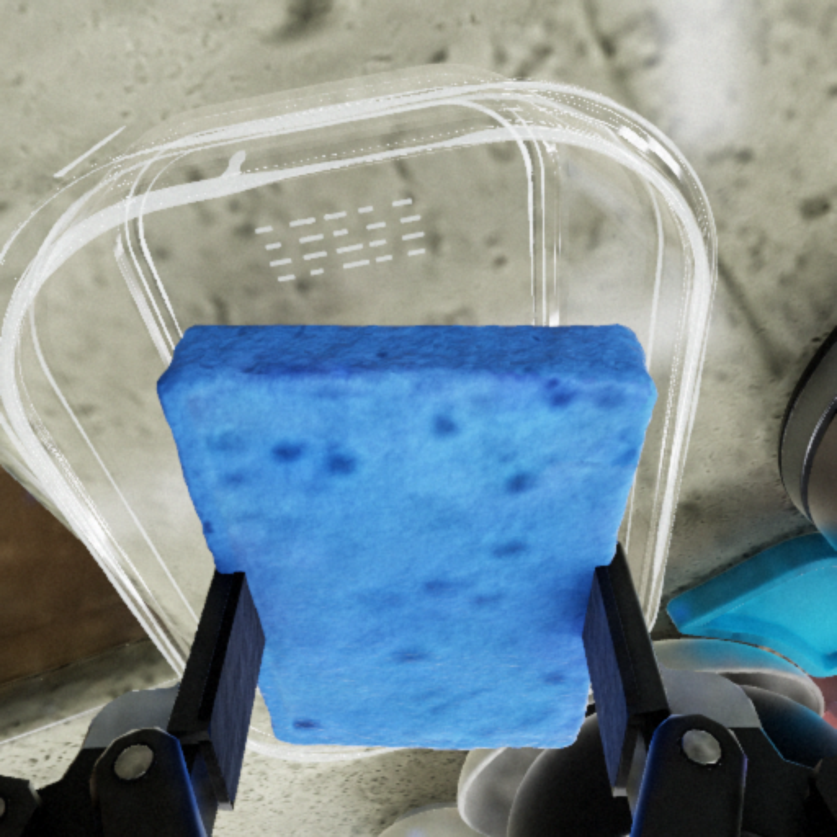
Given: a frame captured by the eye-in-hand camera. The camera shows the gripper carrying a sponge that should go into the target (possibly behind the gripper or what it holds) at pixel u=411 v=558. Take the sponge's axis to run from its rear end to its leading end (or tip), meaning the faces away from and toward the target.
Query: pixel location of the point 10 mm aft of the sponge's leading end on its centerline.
(418, 593)
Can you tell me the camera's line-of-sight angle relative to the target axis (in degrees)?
53.6
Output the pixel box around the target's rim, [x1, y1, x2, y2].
[18, 140, 693, 754]
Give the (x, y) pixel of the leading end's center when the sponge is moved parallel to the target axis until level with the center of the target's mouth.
(411, 515)
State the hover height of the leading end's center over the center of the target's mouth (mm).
9.8
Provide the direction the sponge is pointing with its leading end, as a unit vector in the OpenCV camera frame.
[0.03, -0.66, 0.75]
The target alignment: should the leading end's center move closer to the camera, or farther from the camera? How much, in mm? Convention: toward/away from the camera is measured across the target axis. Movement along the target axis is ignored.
14.8 mm farther
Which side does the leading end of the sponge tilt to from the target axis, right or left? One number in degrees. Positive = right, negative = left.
+11.7
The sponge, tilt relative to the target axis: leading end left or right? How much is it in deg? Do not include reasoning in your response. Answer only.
11.7° right
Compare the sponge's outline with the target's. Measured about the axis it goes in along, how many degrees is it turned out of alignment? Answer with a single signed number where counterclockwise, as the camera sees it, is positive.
-5.1 degrees
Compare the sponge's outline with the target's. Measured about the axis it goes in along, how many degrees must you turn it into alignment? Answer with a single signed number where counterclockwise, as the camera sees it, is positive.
+5.1 degrees
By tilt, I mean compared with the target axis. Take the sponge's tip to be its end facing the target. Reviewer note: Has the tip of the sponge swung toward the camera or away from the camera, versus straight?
The tip has swung 2.2° away from the camera.
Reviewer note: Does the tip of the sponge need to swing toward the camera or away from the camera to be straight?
The tip needs to swing 2.2° toward the camera.
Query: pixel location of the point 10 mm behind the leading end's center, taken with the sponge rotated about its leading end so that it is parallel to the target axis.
(428, 593)
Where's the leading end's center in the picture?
(419, 552)
